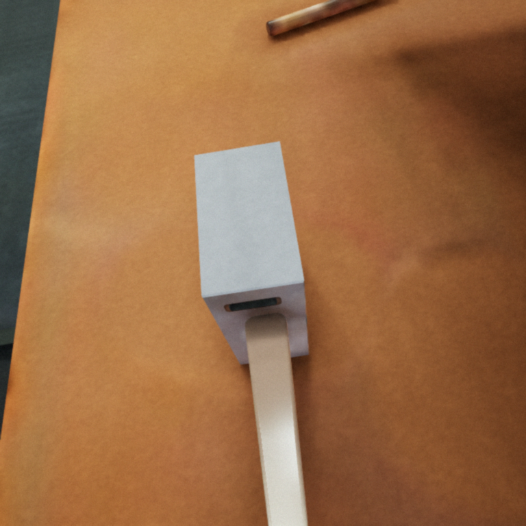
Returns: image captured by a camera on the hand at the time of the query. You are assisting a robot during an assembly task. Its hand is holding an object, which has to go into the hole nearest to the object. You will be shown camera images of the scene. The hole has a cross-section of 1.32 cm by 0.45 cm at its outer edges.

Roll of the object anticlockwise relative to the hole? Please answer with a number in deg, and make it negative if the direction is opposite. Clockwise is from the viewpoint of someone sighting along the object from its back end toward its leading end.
0
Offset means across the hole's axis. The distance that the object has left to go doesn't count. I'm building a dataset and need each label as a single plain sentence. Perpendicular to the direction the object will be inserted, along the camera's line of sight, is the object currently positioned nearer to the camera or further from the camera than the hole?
It is positioned further from the camera.
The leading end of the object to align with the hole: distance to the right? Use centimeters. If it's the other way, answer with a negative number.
-0.29
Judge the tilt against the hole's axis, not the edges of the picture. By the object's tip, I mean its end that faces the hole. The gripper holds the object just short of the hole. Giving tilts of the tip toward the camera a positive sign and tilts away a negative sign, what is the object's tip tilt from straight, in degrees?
-21°
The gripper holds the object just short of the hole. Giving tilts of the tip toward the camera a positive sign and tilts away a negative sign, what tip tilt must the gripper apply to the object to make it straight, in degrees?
+21°
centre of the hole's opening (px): (253, 304)
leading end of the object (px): (265, 316)
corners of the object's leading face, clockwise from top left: (245, 316), (283, 310), (284, 317), (247, 323)
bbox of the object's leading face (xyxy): [245, 310, 284, 323]
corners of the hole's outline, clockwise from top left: (227, 304), (276, 297), (277, 304), (230, 311)
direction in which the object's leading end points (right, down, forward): [-0.08, -0.64, 0.77]
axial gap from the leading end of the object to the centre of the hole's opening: 0.20 cm
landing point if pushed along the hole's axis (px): (264, 310)
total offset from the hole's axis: 0.57 cm
